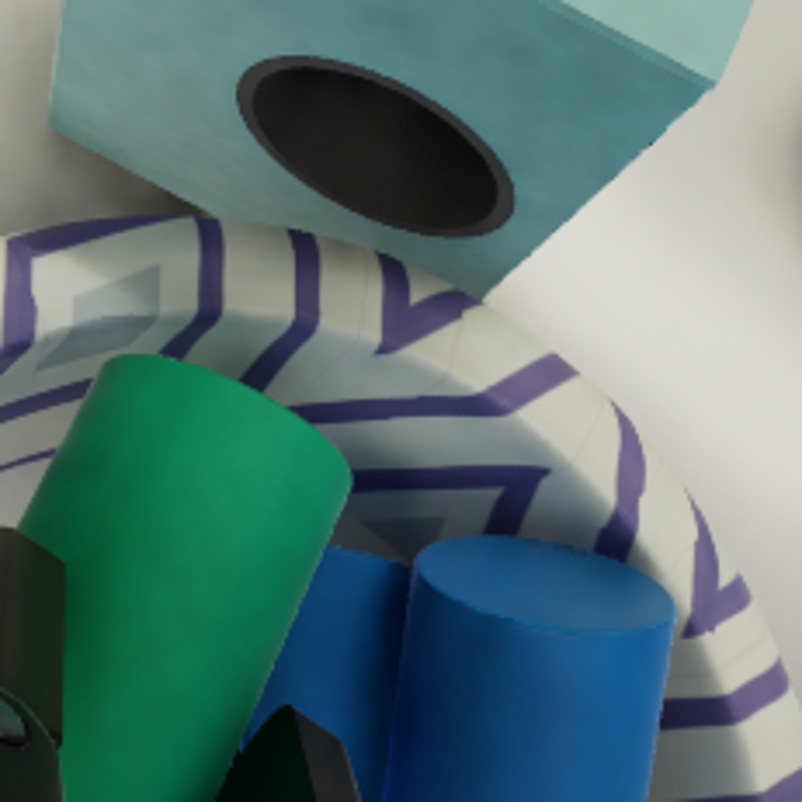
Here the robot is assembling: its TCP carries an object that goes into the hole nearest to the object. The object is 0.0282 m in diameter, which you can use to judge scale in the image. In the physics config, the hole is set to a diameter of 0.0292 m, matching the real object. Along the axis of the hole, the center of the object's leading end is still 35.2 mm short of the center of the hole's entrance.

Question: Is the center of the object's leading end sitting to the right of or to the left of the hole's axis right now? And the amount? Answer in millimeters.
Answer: Left, 0.4 mm
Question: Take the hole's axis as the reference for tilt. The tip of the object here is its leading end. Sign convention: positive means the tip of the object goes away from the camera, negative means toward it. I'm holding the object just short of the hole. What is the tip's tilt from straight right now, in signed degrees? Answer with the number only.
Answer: 3.3
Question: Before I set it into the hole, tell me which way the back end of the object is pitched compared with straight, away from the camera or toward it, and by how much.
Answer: Toward the camera by 3.3°
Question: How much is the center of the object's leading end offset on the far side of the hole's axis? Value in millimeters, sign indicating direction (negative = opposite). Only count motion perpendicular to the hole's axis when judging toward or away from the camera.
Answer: 0.1
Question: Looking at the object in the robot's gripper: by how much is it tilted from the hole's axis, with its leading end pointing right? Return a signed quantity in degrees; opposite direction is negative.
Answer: -1.6
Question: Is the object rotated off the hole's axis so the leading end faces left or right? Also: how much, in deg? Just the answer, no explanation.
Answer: Left, 1.6 deg
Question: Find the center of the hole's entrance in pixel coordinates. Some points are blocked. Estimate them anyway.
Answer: [371, 151]
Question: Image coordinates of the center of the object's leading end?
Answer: [225, 426]
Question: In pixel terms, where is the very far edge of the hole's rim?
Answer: [346, 200]
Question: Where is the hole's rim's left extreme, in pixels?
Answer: [253, 91]
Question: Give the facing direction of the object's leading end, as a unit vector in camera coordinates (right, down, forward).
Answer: [0.43, -0.82, 0.39]
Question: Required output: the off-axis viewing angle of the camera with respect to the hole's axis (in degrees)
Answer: 63.5 deg
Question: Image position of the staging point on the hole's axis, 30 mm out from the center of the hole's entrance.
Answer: [251, 384]
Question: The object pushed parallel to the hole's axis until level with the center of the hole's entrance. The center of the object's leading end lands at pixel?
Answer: [368, 150]
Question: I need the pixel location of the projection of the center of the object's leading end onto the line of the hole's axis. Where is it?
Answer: [229, 427]
